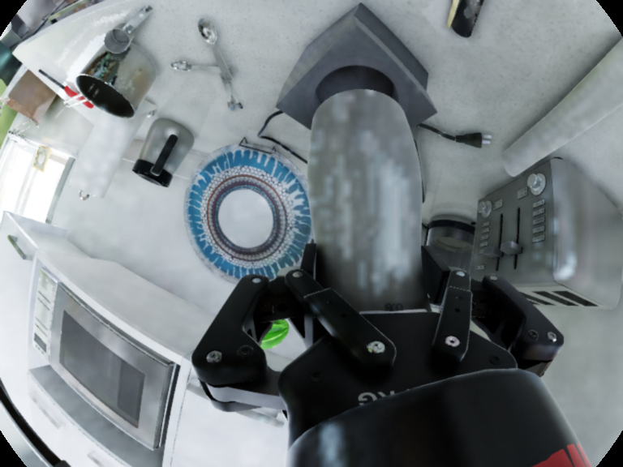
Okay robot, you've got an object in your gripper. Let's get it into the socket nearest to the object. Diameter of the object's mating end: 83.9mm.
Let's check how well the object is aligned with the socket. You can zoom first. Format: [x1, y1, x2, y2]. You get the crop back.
[210, 40, 550, 380]
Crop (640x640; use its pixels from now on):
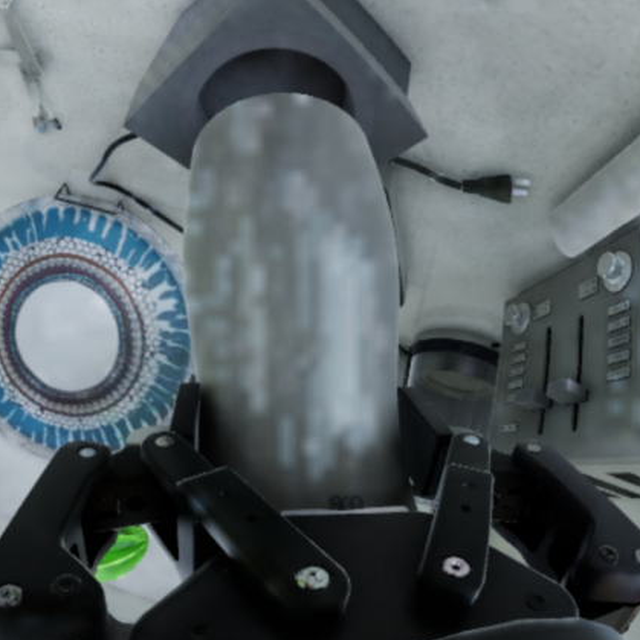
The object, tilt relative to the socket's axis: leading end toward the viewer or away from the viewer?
Toward
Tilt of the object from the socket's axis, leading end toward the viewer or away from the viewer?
Toward
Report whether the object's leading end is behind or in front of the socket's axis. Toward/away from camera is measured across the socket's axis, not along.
In front
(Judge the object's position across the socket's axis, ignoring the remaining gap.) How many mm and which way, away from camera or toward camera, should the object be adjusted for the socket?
6.1 mm away from the camera.
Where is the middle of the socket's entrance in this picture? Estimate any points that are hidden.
[275, 120]
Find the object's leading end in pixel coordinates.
[280, 156]
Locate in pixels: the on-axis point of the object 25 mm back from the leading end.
[284, 197]
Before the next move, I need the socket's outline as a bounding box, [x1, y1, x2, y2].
[195, 47, 355, 181]
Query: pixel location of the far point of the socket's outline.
[282, 181]
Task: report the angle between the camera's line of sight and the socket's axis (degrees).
30.7
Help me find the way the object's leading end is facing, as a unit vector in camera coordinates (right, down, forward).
[0.03, -0.94, 0.33]
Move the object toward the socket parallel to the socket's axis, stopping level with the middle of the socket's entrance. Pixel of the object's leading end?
[275, 110]
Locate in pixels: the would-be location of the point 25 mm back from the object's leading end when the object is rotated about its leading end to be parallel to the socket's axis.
[284, 189]
